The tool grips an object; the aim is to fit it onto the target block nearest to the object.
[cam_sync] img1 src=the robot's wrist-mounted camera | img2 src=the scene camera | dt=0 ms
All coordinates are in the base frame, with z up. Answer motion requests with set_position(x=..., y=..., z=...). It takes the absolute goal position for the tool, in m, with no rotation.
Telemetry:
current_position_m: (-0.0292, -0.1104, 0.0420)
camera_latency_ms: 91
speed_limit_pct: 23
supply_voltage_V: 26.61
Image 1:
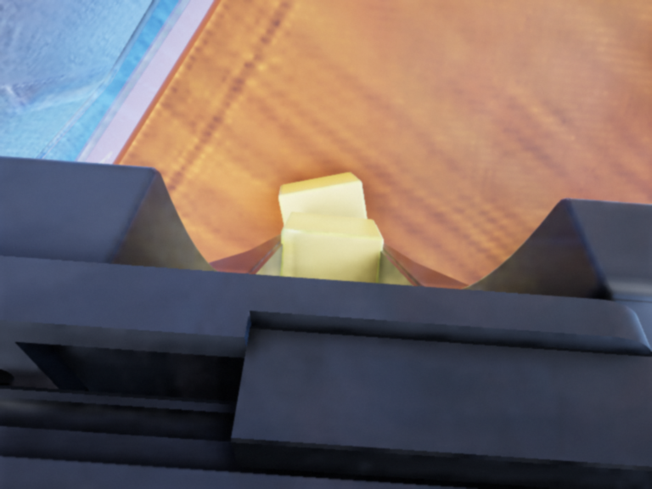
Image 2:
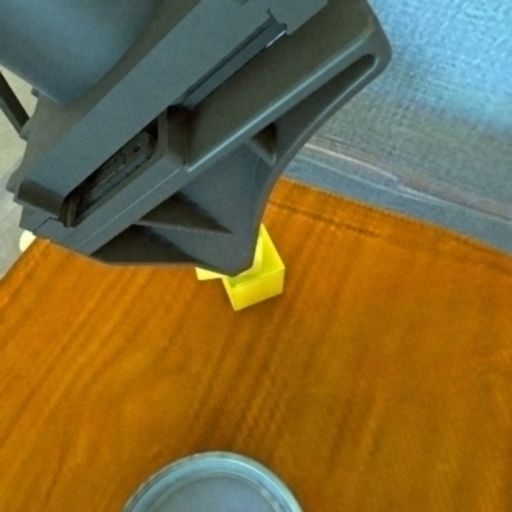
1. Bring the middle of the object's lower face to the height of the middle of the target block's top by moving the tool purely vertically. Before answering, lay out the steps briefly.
Now at (-0.0292, -0.1104, 0.0420)
Move by (0.0000, 0.0000, -0.0064)
x: -0.0292 + 0.0000 = -0.0292
y: -0.1104 + 0.0000 = -0.1104
z: 0.0420 - 0.0064 = 0.0356
So: set_position(x=-0.0292, y=-0.1104, z=0.0356)
